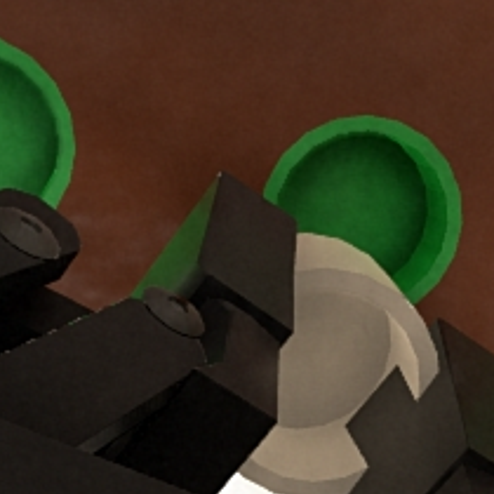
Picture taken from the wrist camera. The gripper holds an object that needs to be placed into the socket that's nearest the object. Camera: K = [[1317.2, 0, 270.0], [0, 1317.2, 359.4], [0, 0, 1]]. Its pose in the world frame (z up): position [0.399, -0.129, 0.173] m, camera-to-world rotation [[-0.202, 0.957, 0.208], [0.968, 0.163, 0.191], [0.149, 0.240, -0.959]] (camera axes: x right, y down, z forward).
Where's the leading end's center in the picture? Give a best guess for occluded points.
(298, 336)

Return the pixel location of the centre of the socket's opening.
(361, 220)

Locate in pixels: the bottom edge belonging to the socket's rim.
(360, 308)

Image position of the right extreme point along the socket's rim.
(448, 218)

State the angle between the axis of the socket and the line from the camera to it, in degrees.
14.9

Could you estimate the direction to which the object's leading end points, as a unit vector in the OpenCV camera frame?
[-0.10, -0.29, 0.95]

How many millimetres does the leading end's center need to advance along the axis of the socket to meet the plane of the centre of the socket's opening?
Unclear from nearly end-on: about 28 to 43 mm. A look from the side would settle it.

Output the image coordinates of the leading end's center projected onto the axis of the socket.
(435, 268)

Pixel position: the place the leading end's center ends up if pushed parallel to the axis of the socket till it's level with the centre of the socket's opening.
(251, 275)

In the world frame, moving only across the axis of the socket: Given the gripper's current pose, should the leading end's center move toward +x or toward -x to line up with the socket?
-x

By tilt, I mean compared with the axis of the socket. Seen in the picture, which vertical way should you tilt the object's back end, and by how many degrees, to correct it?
Up, 2.9°

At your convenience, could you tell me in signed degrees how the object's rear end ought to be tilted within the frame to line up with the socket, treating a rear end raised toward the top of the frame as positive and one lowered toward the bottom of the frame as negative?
+2.9°

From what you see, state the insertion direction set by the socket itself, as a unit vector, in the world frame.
[0.00, 0.00, -1.00]

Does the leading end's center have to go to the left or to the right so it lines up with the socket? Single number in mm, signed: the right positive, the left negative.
12

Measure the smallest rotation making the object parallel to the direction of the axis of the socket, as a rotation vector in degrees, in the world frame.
[-2, -4, 0]

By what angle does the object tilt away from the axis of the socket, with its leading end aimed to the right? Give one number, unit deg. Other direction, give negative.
3.0

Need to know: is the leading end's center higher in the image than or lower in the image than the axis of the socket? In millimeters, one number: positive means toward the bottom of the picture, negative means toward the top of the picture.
6

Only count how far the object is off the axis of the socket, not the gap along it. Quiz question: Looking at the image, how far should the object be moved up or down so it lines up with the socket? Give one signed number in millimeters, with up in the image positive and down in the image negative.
+6 mm
